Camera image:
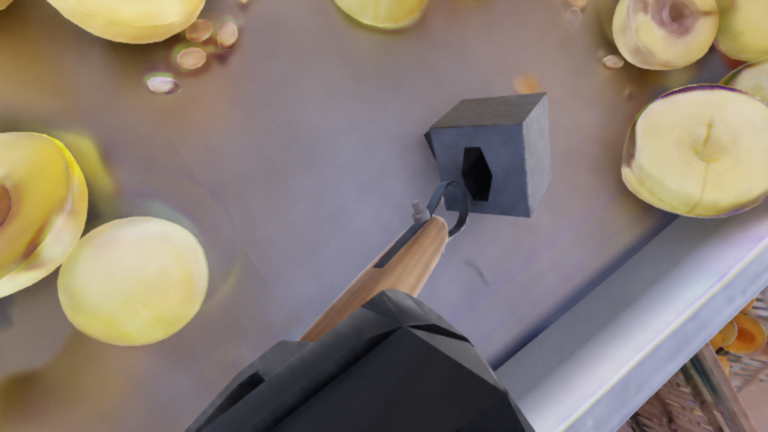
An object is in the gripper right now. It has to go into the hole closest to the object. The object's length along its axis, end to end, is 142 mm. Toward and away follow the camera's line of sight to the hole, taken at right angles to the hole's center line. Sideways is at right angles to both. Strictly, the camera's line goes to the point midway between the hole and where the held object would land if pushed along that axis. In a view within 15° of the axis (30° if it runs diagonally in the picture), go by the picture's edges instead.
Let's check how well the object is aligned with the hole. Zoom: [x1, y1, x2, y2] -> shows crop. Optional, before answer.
[360, 90, 560, 290]
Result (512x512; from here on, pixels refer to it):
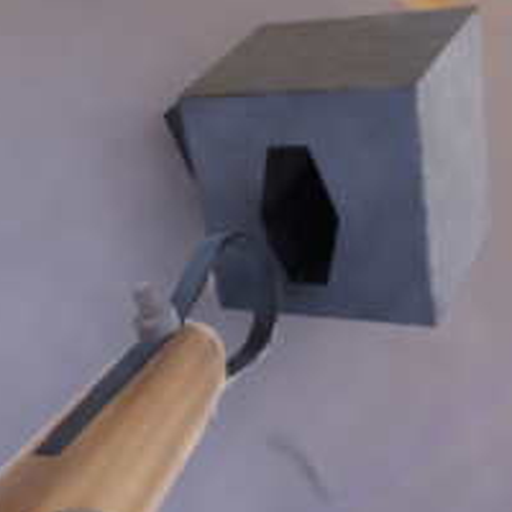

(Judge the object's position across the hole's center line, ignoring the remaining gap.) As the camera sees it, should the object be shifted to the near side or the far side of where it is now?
the near side

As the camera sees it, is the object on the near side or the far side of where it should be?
the far side

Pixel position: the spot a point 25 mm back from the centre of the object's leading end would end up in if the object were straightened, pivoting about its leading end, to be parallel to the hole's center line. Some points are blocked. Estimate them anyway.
(192, 350)

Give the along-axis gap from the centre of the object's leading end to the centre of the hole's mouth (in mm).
3 mm

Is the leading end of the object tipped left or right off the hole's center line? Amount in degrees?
0°

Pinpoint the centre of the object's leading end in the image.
(263, 261)

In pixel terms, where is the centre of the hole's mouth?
(298, 217)

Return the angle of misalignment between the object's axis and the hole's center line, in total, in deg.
0°
